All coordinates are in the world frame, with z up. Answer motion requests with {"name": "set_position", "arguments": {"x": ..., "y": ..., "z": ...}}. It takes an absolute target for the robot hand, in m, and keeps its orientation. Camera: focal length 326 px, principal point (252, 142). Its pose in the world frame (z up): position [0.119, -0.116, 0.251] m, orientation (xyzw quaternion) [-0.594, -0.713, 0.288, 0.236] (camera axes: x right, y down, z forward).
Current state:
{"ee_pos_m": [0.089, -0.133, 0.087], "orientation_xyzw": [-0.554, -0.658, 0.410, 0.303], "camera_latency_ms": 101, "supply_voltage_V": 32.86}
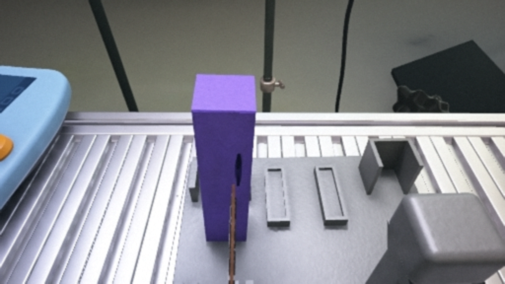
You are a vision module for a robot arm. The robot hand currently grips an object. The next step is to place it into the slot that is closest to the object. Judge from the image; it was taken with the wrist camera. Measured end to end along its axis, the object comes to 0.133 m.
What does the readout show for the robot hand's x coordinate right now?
0.089
